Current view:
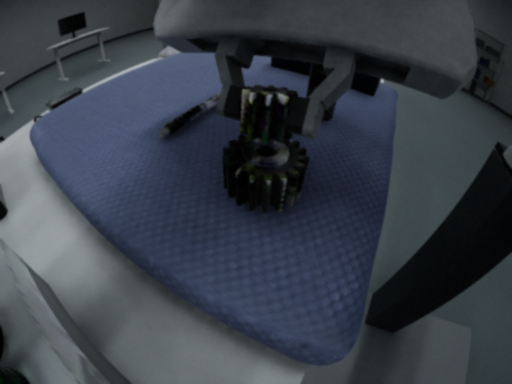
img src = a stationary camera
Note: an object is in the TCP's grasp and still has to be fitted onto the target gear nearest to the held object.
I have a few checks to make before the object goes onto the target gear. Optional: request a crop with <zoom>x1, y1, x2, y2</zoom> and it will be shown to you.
<zoom>220, 60, 330, 170</zoom>
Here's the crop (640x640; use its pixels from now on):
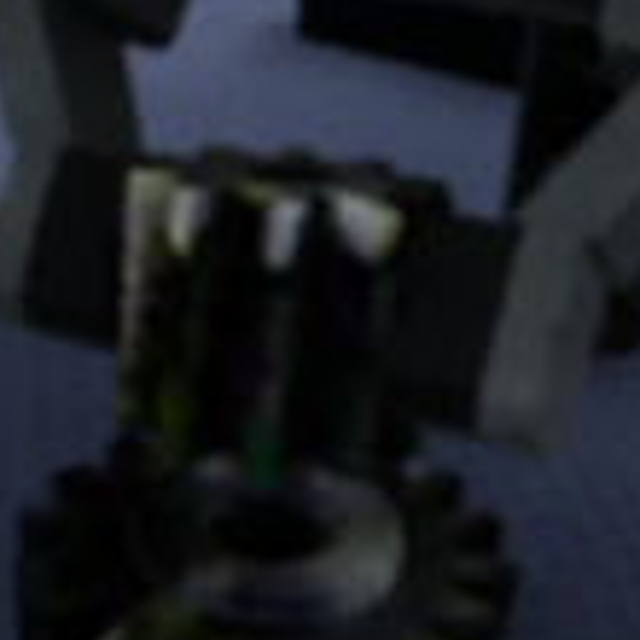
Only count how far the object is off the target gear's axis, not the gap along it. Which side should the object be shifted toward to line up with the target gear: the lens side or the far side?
the lens side
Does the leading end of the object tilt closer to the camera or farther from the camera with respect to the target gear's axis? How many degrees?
9.4° closer
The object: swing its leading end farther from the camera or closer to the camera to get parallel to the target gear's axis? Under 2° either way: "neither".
Farther
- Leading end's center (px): (271, 425)
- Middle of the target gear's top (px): (268, 521)
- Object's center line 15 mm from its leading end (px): (284, 277)
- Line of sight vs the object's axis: 68.5°
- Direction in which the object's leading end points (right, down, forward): [-0.06, 0.81, 0.58]
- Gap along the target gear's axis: 9 mm
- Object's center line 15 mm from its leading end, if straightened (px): (282, 286)
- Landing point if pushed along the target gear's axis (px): (265, 498)
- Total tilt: 9.4°
